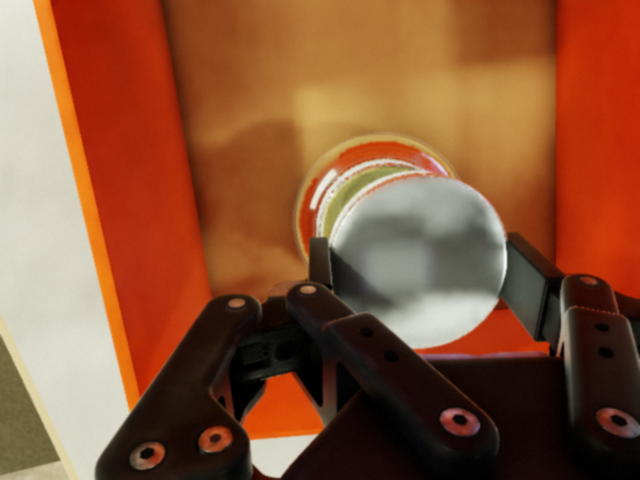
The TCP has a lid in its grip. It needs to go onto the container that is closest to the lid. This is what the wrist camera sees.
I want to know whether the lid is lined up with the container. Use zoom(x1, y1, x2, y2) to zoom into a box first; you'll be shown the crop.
zoom(240, 110, 520, 390)
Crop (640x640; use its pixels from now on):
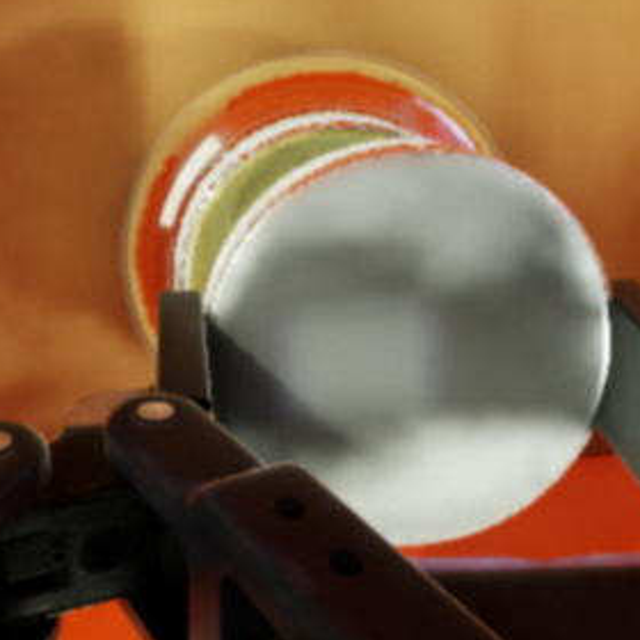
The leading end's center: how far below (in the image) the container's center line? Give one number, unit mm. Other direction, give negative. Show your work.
Leading end at (394,334), container at (337,282)
Gap along the axis ≈ 21.7 mm
Pushed straight on, it lands at (373,304)
Its miss has a component of 21.8 px down in the image
Scale that way ≈ 5.3 px/mm
Offset = 21.8 / 5.3 = 4.1 mm
Answer: 4.1
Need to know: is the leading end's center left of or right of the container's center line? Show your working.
Leading end at (394,334), container at (337,282)
Gap along the axis ≈ 21.7 mm
Pushed straight on, it lands at (373,304)
Its miss has a component of 36.7 px right
Scale that way ≈ 5.44 px/mm
Offset = 36.7 / 5.44 = 6.7 mm
Answer: Right
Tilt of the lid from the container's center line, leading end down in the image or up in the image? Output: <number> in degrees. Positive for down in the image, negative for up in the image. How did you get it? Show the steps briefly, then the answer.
Leading end at (394,334)
10 mm back along its center line: (406,348)
If it were straight, that would be at (405,350)
The difference has a component of 1.8 px up in the image
At about 6.24 px/mm, that's 1.8 / 6.24 = 0.3 mm
Its tail end leans asin(0.3 / 10) = 2° that way, so its leading end points down in the image
Answer: 2
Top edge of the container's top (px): (342,119)
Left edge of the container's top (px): (176,282)
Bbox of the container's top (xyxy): [179, 123, 497, 431]
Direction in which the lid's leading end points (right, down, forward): [0.01, -0.19, 0.98]
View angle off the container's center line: 14 degrees
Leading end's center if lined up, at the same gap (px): (353,309)
